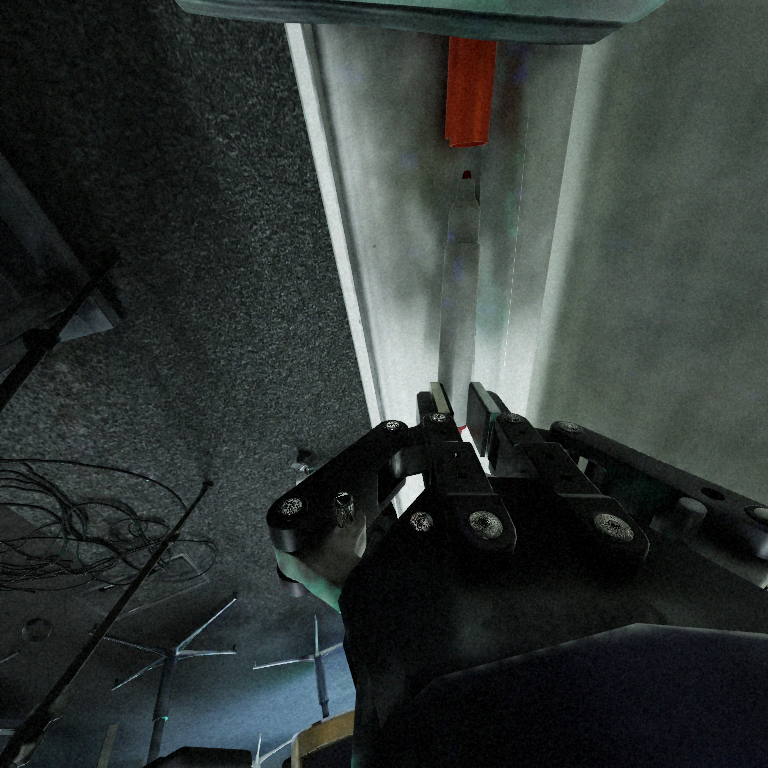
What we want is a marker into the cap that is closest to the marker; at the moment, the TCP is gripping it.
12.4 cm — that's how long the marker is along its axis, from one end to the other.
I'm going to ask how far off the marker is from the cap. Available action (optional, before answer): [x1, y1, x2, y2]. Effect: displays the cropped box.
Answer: [400, 100, 530, 230]
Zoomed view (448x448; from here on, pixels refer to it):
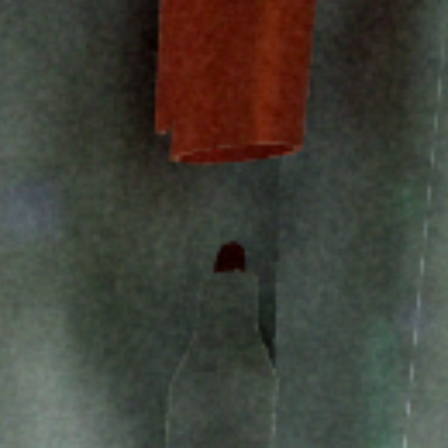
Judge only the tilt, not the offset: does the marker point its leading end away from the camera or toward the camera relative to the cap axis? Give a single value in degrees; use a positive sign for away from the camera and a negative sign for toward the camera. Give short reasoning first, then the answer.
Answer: If it were straight, the marker would be seen about 87° from end-on
It's seen about 71° from end-on
Its rear end leans 87 - 71 = 16° toward the camera, so its leading end points away from the camera
Answer: 16
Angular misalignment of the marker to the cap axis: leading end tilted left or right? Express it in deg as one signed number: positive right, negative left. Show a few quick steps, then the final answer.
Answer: Leading end at (231, 244)
20 mm back along its center line: (220, 418)
If it were straight, that would be at (216, 422)
The difference has a component of 3.2 px right
At about 7.67 px/mm, that's 3.2 / 7.67 = 0.4 mm
Its rear end leans asin(0.4 / 20) = 1° that way, so its leading end points left
Answer: -1
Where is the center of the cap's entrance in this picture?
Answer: (235, 154)
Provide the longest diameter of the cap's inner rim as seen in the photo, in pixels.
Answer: 117
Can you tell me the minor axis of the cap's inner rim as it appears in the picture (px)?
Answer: 15
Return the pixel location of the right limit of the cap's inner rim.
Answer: (295, 148)
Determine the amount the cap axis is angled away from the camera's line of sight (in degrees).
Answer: 84
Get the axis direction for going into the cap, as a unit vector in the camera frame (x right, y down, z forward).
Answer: [-0.04, -0.85, -0.52]
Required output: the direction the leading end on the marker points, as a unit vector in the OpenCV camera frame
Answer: [0.00, -0.96, -0.27]
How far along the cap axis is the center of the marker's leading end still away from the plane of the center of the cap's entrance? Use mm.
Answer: 9.3 mm
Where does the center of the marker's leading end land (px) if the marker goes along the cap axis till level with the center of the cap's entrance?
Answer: (238, 151)
